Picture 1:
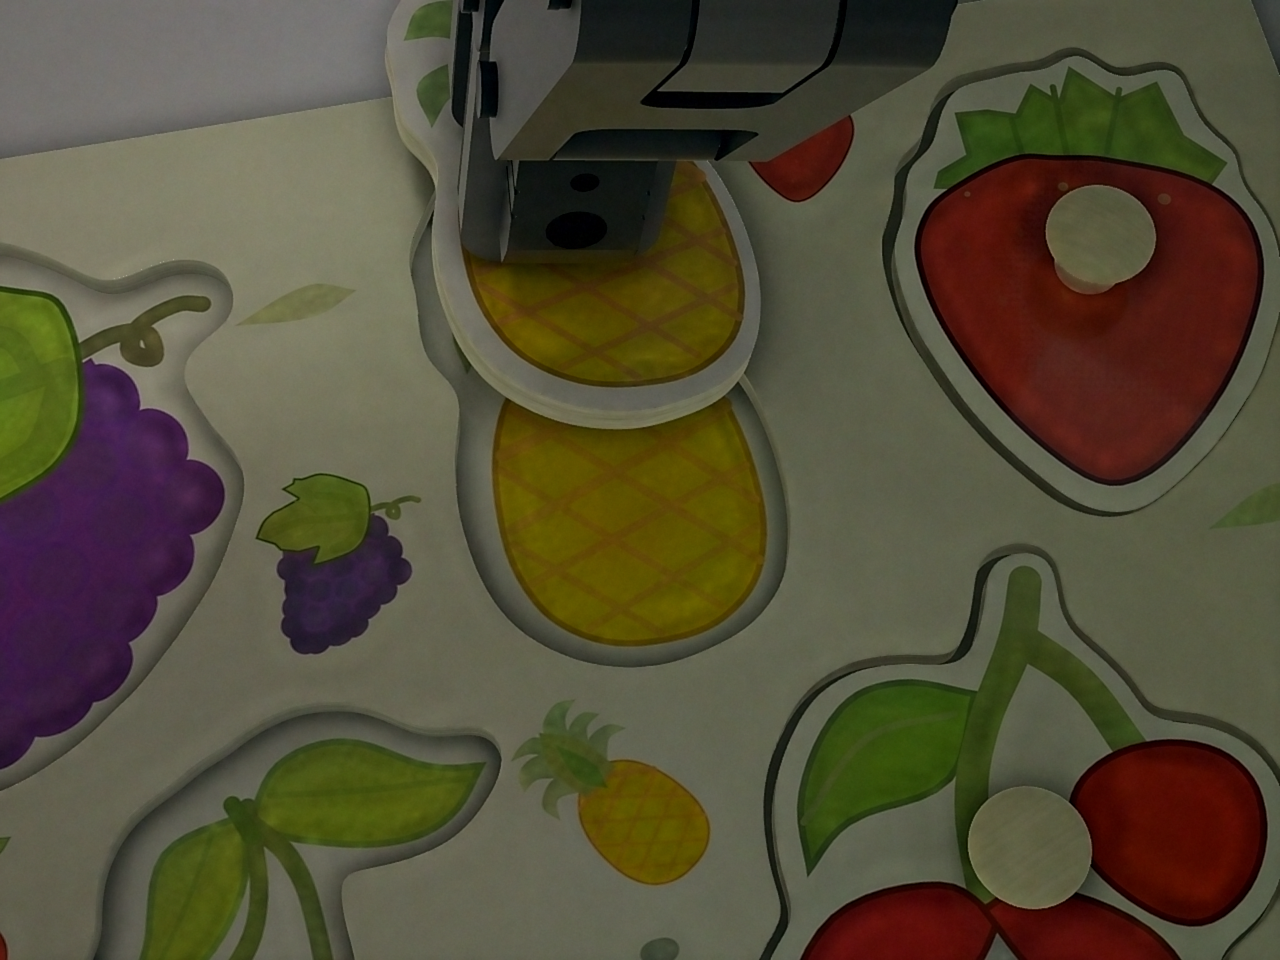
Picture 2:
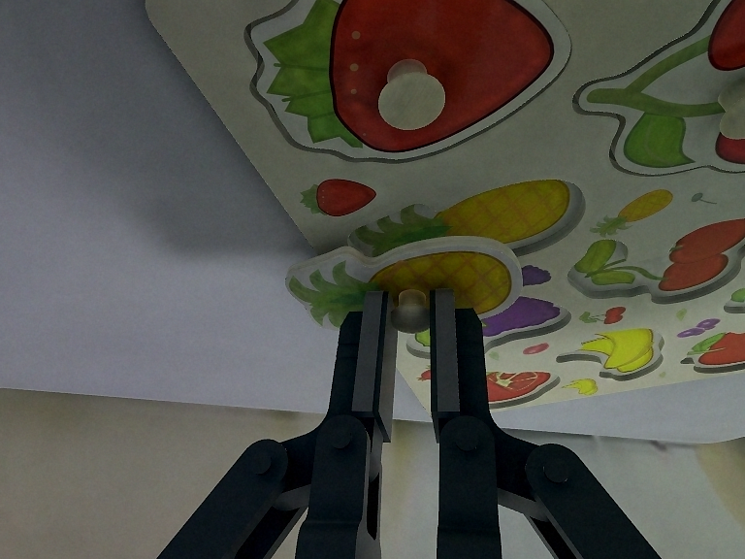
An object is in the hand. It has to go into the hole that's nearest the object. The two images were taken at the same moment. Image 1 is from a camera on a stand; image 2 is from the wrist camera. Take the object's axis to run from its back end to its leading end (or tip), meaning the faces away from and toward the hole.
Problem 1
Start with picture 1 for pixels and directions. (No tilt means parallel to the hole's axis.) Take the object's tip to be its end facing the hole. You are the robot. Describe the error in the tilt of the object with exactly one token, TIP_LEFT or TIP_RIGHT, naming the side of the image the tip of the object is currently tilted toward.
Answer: TIP_LEFT
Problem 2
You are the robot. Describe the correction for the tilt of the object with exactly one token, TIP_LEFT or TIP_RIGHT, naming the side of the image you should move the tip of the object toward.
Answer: TIP_RIGHT
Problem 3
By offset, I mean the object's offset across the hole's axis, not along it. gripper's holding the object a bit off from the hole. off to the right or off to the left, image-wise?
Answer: to the left
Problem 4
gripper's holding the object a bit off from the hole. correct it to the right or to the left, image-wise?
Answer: to the right
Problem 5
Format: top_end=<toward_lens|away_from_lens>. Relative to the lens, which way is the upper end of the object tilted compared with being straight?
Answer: top_end=away_from_lens
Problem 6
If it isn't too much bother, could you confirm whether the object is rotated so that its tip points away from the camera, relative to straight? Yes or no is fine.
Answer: No
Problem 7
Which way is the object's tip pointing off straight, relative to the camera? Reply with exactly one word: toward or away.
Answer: toward
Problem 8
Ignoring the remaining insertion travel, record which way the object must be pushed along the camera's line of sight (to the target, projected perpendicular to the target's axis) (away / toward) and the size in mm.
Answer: Toward, 20 mm
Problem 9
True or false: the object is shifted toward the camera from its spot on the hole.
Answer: False
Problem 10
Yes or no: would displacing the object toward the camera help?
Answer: Yes
